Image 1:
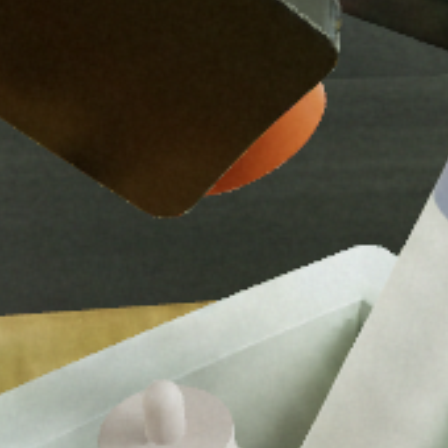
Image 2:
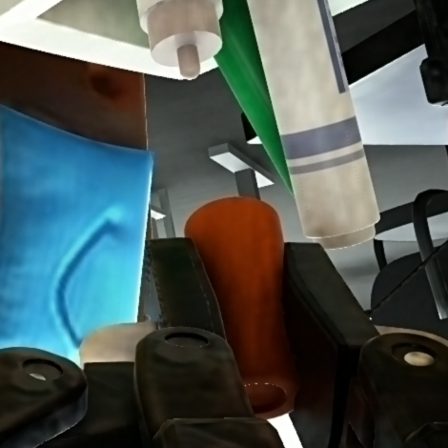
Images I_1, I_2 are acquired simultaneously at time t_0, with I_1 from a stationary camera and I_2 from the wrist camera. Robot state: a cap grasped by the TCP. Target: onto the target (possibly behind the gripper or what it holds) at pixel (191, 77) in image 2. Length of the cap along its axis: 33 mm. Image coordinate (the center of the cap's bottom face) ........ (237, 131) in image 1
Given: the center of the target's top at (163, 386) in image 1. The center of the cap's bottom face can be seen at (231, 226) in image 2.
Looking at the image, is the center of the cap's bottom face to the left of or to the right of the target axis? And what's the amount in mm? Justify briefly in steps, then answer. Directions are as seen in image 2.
Leading end at (231, 226), target at (191, 77)
Gap along the axis ≈ 25.3 mm
Pushed straight on, it lands at (203, 84)
Its miss has a component of 10.1 px to the right
Scale that way ≈ 5.99 px/mm
Offset = 10.1 / 5.99 = 1.7 mm
Answer: right, 1.7 mm
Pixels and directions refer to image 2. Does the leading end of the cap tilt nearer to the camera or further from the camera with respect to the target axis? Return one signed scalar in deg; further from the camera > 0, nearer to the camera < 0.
28
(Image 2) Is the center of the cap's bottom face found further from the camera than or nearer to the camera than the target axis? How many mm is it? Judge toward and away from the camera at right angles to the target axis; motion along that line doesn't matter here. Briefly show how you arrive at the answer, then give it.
Image 2: leading end at (231, 226), target at (191, 77)
Image 1: leading end at (237, 131), target at (163, 386)
Let g be the gap along the axis, d the offset away from image 2's camera, and s the offset to the right in image 2
s ≈ 1.7 mm
In image 2 it looks 25.6 mm out along the axis: 0.95 g + 0.32 d = 25.6
In image 1 it looks 4.8 mm across the axis (right is positive): 1.0 d - 0.06 s = 4.8
Solving: g = 25.3 mm, d = 4.9 mm
Answer: further, 4.9 mm
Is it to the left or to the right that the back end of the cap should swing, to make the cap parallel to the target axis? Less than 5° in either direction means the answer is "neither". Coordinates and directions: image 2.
neither
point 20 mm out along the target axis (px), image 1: (174, 196)
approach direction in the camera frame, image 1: [-0.12, 0.87, 0.48]
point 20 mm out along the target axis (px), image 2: (214, 192)
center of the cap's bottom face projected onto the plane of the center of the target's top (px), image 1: (218, 373)
